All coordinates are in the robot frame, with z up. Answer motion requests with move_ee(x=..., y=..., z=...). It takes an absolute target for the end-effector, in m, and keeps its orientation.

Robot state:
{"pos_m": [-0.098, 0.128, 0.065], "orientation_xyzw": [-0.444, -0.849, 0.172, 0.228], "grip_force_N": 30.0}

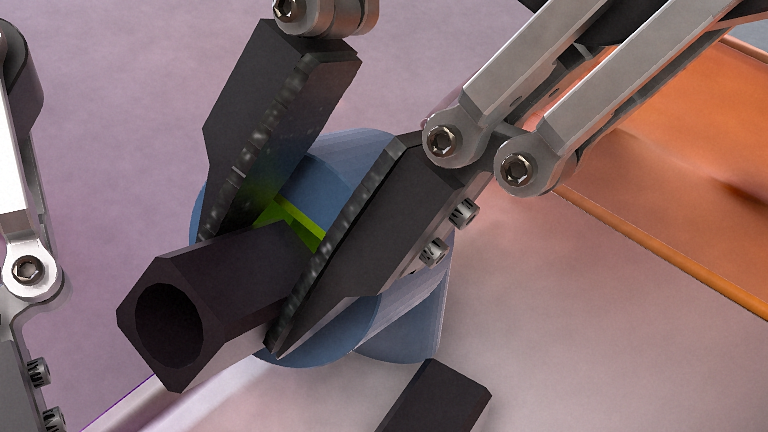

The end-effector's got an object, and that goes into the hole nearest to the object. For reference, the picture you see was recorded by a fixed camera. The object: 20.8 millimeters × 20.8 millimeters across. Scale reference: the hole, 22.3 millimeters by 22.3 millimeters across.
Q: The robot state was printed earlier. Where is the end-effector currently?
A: [-0.098, 0.128, 0.065]
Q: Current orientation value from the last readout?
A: [-0.444, -0.849, 0.172, 0.228]
